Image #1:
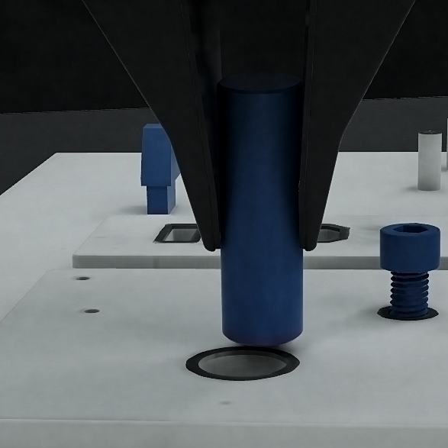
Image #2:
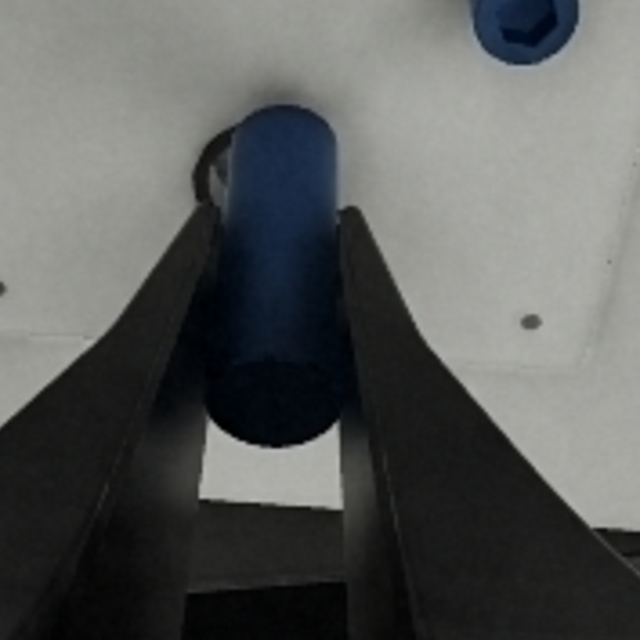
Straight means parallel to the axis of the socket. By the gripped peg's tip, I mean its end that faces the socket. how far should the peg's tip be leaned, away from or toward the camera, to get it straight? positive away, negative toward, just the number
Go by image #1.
-6.5°
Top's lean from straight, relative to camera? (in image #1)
6.5° toward the camera.
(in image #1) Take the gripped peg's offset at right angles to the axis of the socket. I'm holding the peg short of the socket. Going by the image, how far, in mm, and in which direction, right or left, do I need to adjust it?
4 mm, left
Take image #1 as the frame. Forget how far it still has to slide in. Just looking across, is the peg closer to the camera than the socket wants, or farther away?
farther away
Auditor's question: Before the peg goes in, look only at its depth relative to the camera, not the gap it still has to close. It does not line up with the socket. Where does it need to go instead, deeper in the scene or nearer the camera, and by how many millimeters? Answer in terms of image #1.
Nearer the camera, 9 mm
